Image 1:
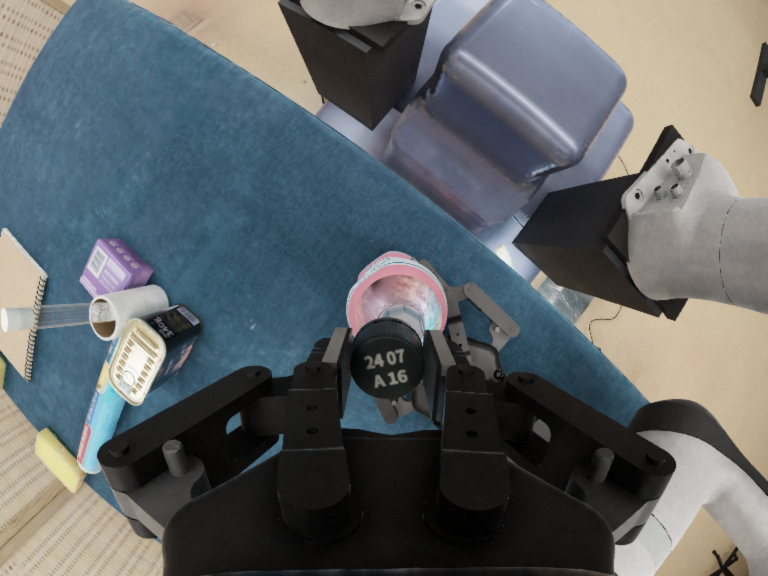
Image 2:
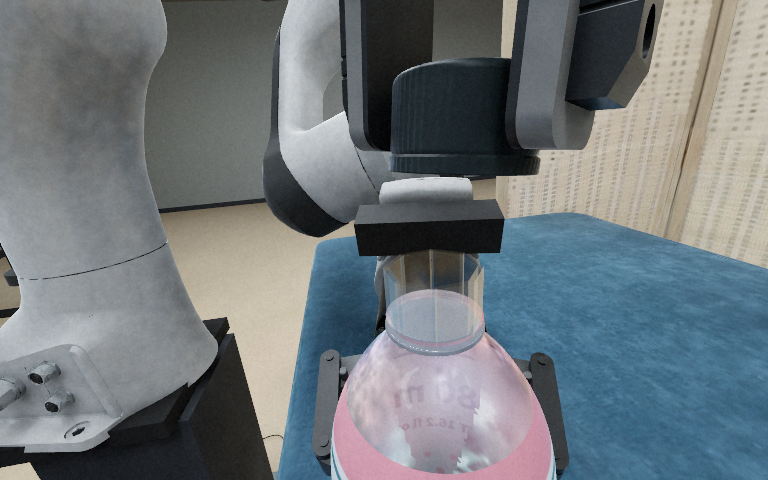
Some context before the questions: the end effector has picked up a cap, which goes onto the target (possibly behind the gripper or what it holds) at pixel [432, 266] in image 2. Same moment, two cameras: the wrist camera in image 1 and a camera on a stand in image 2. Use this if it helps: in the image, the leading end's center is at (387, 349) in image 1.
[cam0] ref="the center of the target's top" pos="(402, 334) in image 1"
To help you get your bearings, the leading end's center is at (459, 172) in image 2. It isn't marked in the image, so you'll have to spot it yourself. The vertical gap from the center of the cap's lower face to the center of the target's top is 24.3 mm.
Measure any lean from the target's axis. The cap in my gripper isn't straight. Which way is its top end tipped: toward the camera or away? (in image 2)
Away from the camera.

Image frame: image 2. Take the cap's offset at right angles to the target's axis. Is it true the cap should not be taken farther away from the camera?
No

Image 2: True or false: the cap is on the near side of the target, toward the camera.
True

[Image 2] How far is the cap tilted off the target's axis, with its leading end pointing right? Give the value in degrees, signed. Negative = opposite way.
-4

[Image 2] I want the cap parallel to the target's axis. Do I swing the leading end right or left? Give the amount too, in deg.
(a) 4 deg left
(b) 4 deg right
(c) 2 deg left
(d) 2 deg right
b

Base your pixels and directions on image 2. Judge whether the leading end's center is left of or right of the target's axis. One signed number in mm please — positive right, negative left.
6.6

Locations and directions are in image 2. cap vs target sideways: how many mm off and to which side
6.6 mm, right
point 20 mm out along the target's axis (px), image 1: (404, 346)
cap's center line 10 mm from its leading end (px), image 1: (387, 359)
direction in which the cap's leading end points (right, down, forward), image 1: [0.01, -0.26, 0.97]
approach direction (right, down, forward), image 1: [-0.01, -0.14, 0.99]
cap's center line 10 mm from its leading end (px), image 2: (463, 123)
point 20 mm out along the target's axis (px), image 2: (430, 189)
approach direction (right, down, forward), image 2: [0.08, 0.94, 0.32]
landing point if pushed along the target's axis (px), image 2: (459, 273)
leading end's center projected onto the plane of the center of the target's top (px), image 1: (386, 335)

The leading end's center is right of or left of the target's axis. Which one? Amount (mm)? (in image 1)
left, 7.8 mm

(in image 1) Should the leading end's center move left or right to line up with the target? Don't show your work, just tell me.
right
